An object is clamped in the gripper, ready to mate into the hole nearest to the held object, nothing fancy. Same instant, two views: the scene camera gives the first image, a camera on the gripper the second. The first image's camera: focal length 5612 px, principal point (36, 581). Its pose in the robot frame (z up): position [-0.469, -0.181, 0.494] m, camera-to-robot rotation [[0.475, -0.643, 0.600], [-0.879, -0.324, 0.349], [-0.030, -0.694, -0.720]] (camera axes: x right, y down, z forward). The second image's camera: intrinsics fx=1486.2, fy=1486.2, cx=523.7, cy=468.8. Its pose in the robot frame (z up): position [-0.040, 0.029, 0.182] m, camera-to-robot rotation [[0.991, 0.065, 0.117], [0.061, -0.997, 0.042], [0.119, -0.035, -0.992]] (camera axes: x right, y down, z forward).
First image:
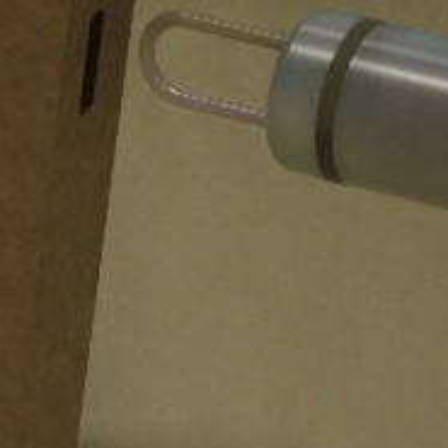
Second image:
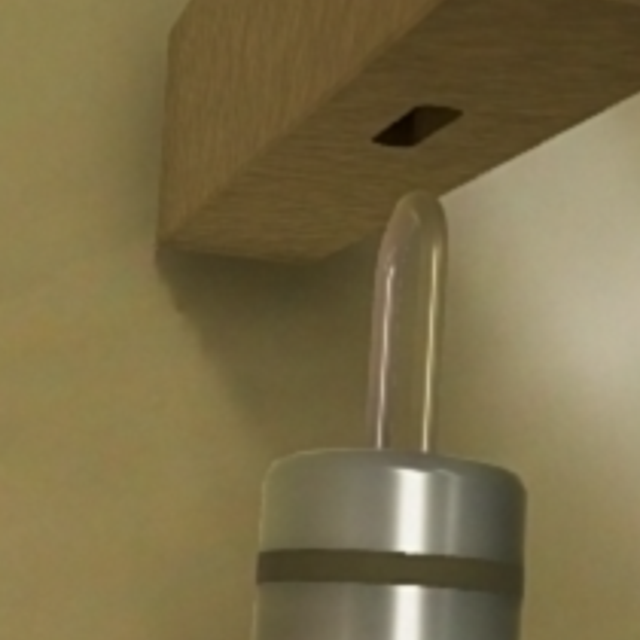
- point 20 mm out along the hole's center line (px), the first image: (246, 112)
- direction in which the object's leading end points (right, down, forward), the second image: [0.05, -0.99, 0.14]
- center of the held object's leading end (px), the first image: (138, 48)
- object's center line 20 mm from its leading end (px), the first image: (293, 86)
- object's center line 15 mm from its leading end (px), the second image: (402, 390)

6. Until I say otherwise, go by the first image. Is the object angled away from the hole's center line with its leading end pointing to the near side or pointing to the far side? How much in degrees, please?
far side, 4.4 degrees

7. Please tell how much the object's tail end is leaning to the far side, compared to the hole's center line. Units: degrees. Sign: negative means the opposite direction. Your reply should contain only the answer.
-4.4
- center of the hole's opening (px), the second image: (415, 127)

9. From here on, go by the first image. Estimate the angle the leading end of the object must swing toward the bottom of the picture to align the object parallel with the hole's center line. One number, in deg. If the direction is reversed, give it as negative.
-3.7

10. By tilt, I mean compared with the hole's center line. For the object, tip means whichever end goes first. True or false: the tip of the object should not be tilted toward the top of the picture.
False
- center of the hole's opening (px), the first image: (91, 62)
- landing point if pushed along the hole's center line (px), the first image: (91, 33)
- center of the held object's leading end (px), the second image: (414, 193)

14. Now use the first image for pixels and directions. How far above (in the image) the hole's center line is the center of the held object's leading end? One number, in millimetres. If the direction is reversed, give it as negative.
3.2

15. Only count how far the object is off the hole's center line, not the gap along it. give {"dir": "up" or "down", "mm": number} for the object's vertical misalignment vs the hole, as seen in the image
{"dir": "up", "mm": 3.2}
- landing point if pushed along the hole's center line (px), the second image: (419, 111)

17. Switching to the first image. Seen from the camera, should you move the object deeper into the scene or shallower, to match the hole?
Deeper
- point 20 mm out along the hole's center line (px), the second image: (400, 383)
